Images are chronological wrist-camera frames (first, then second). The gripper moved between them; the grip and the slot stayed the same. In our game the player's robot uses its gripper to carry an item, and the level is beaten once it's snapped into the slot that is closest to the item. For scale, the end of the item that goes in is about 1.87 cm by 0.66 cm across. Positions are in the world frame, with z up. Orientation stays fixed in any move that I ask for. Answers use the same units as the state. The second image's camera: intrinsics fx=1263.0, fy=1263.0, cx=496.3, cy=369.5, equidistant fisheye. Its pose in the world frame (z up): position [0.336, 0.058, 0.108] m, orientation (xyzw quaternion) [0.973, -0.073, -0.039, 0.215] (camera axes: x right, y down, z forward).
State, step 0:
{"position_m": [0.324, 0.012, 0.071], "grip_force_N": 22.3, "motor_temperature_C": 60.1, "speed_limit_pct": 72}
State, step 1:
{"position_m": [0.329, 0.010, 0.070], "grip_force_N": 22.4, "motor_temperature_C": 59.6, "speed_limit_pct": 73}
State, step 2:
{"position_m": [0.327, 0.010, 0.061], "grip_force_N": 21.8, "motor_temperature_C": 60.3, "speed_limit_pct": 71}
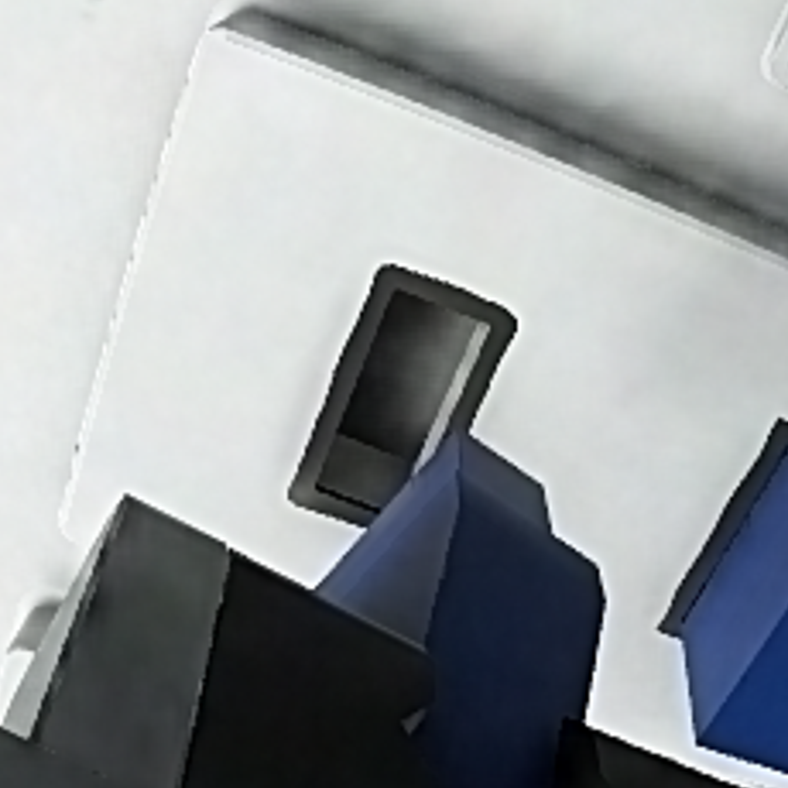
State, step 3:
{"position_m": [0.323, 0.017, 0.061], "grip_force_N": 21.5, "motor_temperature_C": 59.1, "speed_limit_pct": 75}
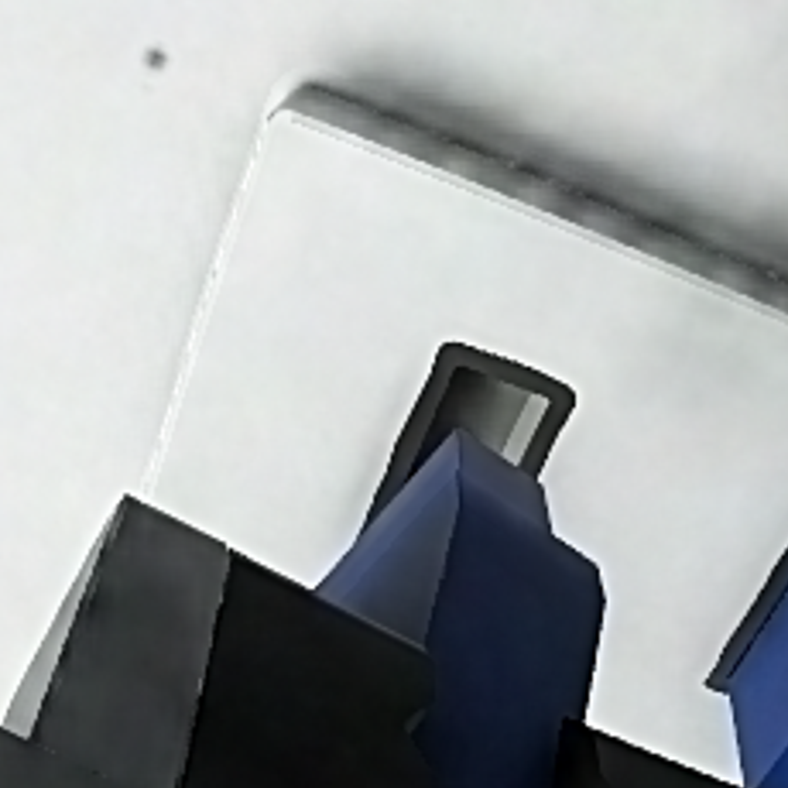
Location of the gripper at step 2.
[0.327, 0.010, 0.061]
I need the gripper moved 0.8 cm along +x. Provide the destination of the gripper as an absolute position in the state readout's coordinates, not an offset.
[0.331, 0.017, 0.061]
